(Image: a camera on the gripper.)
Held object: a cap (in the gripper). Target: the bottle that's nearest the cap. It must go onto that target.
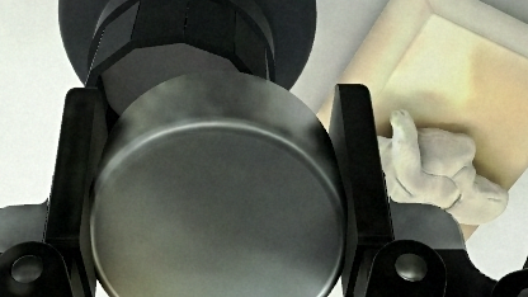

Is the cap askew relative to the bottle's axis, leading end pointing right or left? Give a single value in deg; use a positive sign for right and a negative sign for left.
1
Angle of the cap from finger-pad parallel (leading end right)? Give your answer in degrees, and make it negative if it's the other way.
2
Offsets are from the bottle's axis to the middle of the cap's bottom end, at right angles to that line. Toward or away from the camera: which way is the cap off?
Away from the camera
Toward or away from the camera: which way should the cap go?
Toward the camera
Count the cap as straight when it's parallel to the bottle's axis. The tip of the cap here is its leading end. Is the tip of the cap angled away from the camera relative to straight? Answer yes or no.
yes
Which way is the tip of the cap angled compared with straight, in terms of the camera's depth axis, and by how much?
Away from the camera, 8°
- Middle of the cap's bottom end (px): [218, 182]
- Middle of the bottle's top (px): [175, 124]
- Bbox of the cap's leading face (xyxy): [101, 69, 338, 282]
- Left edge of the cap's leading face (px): [100, 173]
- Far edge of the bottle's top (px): [171, 203]
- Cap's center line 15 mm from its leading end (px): [216, 217]
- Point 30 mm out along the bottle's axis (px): [165, 205]
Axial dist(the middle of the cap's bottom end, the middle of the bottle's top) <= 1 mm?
No
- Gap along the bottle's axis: 15.4 mm
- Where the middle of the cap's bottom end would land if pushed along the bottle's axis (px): [219, 142]
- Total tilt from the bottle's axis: 8°
